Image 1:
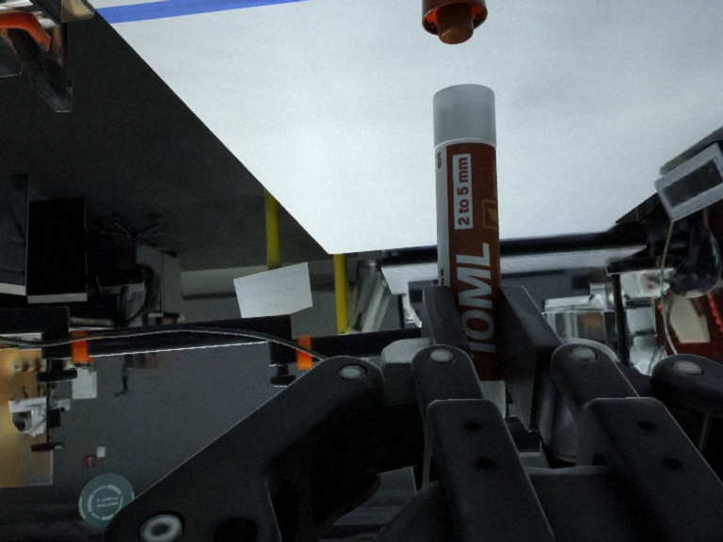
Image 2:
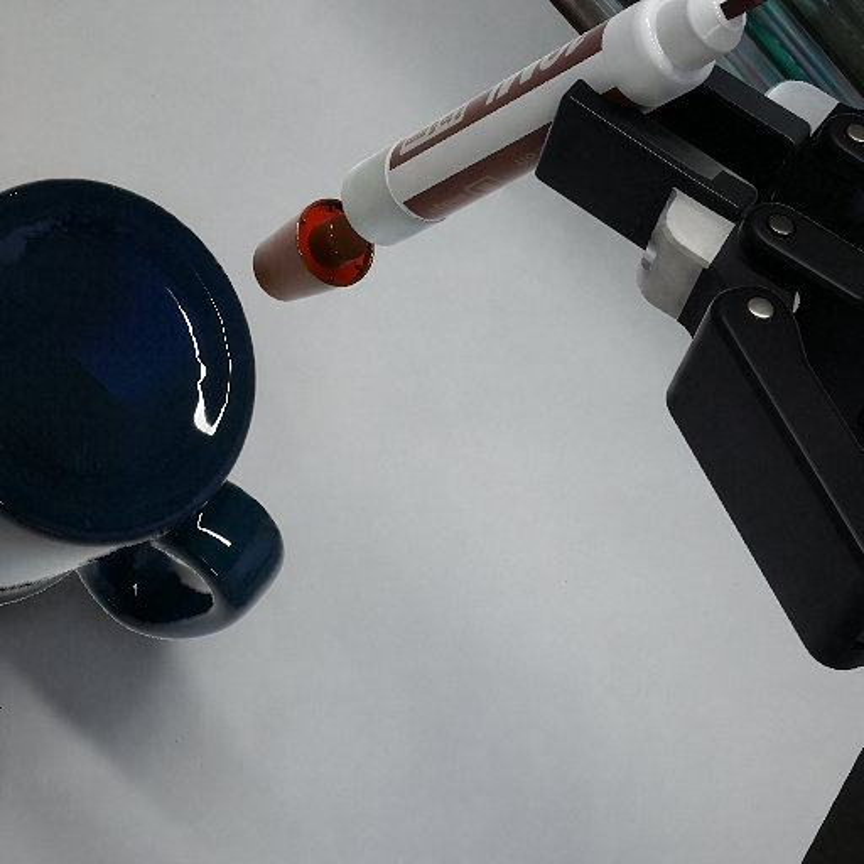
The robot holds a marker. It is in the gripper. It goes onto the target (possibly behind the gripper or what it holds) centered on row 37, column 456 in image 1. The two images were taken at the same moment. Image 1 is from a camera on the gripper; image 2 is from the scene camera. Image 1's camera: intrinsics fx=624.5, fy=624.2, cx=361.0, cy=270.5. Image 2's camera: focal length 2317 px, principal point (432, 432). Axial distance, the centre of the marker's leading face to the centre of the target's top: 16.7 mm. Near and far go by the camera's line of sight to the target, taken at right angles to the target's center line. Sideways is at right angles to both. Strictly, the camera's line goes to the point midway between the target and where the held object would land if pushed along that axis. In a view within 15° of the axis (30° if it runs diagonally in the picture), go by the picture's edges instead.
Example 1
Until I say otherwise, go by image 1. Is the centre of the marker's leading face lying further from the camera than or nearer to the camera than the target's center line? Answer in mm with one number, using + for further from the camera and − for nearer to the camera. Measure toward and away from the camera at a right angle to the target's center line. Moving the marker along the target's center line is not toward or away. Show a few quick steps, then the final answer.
Image 1: leading end at (463, 96), target at (456, 37)
Image 2: leading end at (377, 204), target at (349, 235)
Let g be the gap along the axis, d the offset away from image 1's camera, and s the offset to the right in image 1
s ≈ 0.4 mm
In image 1 it looks 16.4 mm out along the axis: 0.89 g + 0.46 d = 16.4
In image 2 it looks -3.1 mm across the axis (down is positive): -0.89 d + 0.45 s = -3.1
Solving: g = 16.5 mm, d = 3.7 mm
=> 3.7
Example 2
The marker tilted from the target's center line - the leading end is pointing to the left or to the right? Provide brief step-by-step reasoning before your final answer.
Leading end at (463, 96)
50 mm back along its center line: (468, 266)
If it were straight, that would be at (480, 265)
The difference has a component of 11.8 px to the left
At about 3.63 px/mm, that's 11.8 / 3.63 = 3.3 mm
Its tail end leans asin(3.3 / 50) = 4° that way, so its leading end points to the right
=> right
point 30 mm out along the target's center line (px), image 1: (466, 136)
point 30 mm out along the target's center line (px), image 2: (428, 197)
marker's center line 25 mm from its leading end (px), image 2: (450, 164)
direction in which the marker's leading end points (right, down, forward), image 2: [-0.57, 0.23, 0.79]
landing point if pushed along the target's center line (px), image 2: (335, 225)
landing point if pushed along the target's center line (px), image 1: (458, 42)
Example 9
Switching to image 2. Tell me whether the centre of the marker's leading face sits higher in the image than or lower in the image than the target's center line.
higher
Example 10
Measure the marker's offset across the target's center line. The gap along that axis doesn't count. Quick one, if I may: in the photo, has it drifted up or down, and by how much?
Up, 3.1 mm
